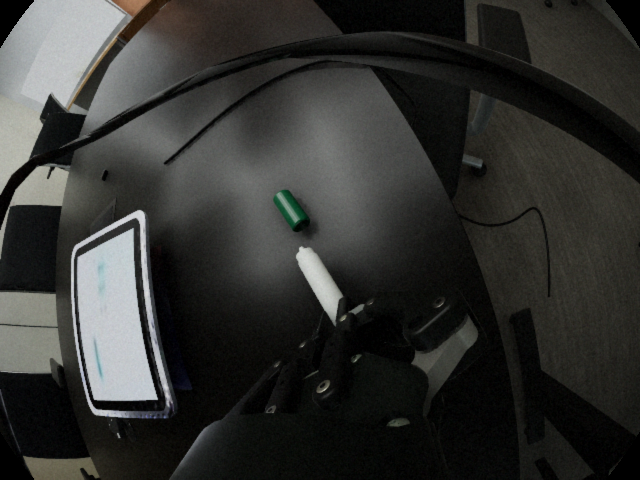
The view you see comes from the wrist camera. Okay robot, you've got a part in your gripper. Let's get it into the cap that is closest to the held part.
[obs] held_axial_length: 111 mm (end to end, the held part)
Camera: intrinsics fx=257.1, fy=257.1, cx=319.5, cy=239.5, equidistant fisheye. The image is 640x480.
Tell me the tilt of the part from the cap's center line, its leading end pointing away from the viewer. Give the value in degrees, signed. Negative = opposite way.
7
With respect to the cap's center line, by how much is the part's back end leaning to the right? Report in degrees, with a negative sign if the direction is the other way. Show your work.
Leading end at [300, 247]
50 mm back along its center line: [331, 298]
If it were straight, that would be at [335, 298]
The difference has a component of 3.5 px to the left
At about 1.35 px/mm, that's 3.5 / 1.35 = 2.6 mm
Its back end leans asin(2.6 / 50) = 3° that way, so its leading end points to the right
Answer: -3
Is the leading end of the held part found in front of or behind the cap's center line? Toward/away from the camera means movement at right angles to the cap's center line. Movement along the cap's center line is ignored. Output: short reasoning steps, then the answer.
Leading end at [300, 247], cap at [302, 225]
Gap along the axis ≈ 22.7 mm
Pushed straight in, it lands at [286, 226]
Its miss has a component of 8.1 px toward the viewer
Scale that way ≈ 0.52 px/mm
Offset = 8.1 / 0.52 = 15.6 mm
Answer: In front
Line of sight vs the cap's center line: 64 degrees
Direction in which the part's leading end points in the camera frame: [-0.48, -0.74, 0.48]
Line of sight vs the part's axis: 60 degrees
